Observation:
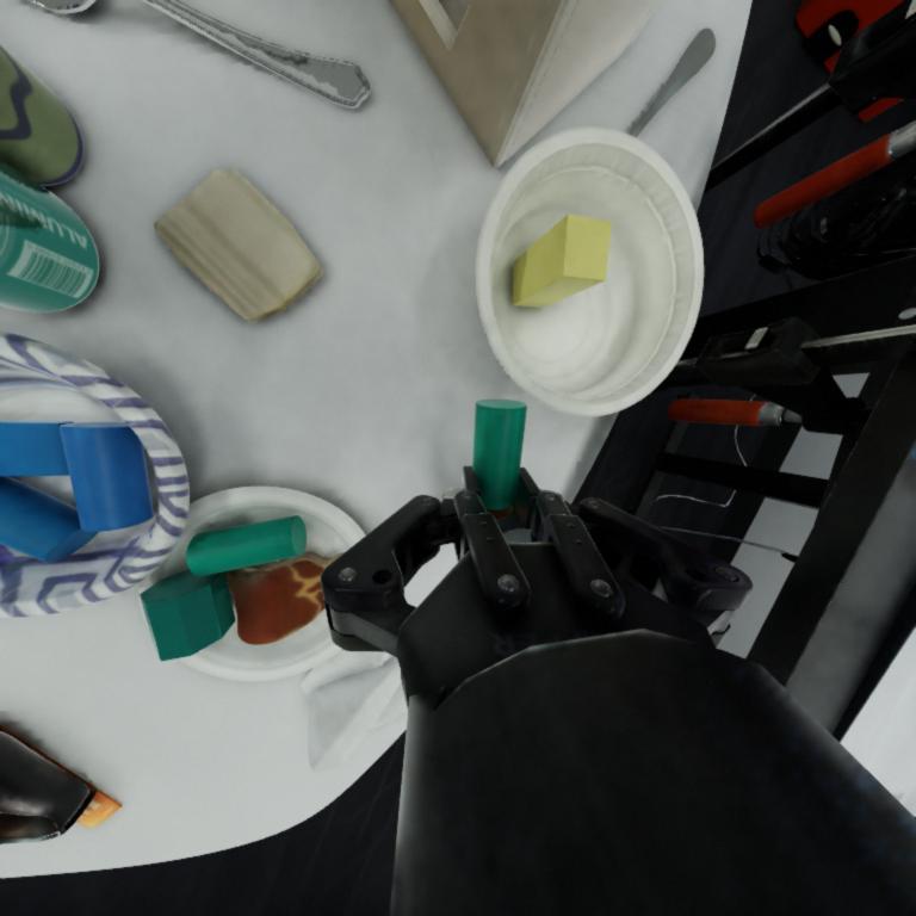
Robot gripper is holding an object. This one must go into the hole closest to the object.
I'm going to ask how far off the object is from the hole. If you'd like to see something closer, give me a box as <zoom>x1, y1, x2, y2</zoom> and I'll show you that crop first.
<zoom>380, 350, 590, 560</zoom>
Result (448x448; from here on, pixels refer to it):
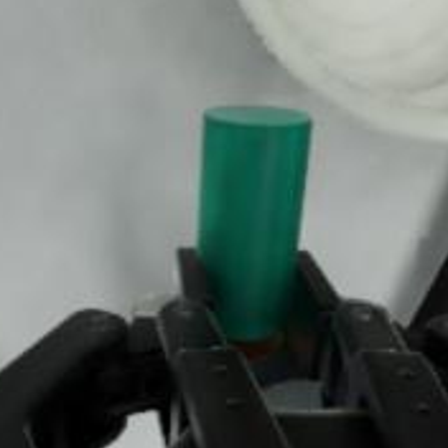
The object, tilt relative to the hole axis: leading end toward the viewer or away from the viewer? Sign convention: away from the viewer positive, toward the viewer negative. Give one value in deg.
-6
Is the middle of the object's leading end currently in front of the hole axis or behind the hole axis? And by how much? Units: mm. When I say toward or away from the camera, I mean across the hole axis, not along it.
0 mm
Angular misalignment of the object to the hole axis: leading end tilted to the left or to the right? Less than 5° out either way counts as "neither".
neither
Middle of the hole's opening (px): (233, 328)
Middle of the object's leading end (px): (240, 315)
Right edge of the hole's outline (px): (282, 331)
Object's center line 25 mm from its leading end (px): (247, 237)
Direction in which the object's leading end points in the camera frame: [-0.02, 0.93, 0.37]
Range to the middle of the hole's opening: 17.8 cm
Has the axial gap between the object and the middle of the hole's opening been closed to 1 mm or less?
No
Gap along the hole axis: 5 mm
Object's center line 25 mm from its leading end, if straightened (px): (245, 241)
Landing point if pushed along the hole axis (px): (240, 329)
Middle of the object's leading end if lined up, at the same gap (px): (234, 314)
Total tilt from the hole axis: 6°
